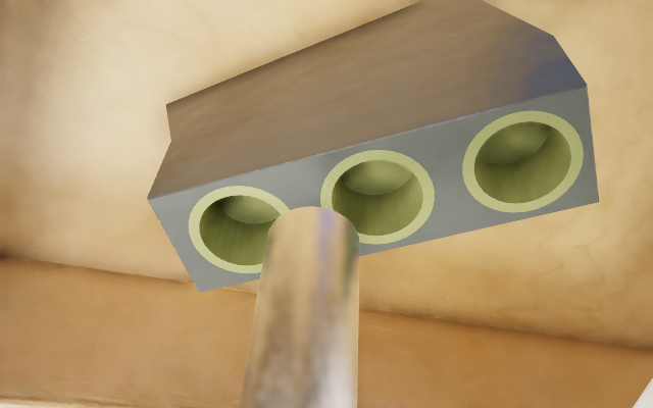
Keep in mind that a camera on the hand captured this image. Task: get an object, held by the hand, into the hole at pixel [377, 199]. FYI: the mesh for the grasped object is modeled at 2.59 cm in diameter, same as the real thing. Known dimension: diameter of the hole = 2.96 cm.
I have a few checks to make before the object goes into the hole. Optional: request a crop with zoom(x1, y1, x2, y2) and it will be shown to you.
zoom(110, 28, 490, 408)
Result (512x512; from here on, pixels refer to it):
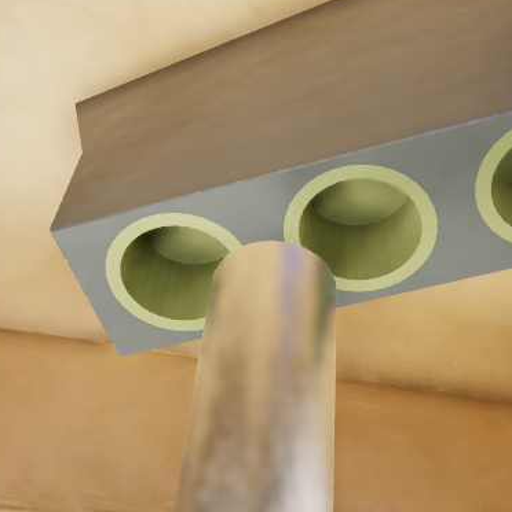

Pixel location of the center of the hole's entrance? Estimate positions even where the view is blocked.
(360, 231)

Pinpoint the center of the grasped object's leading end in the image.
(274, 283)

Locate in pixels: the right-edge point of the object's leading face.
(336, 284)

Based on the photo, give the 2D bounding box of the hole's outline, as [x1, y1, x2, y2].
[298, 178, 422, 279]

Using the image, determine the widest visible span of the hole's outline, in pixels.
124

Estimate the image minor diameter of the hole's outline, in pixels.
101

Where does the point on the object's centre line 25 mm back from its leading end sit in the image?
(266, 375)

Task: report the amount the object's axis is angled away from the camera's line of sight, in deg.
44

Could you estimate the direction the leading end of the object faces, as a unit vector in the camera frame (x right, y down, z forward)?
[0.05, -0.66, 0.75]

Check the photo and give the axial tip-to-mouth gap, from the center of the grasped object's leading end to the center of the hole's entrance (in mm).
31

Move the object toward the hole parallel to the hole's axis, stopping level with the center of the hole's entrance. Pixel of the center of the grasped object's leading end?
(279, 203)

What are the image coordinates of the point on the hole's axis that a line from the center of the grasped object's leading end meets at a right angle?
(365, 312)

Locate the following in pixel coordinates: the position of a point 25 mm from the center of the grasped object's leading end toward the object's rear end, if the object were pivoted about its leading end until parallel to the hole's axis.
(269, 365)

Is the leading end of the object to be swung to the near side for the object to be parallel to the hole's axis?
no

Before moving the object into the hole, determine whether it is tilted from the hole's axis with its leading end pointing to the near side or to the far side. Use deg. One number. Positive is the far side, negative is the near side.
-6

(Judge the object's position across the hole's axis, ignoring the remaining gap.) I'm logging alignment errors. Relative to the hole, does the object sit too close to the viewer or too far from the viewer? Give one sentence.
It sits too close to the viewer.

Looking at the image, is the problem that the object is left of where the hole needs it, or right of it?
It's left of it.

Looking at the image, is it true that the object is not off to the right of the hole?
Yes
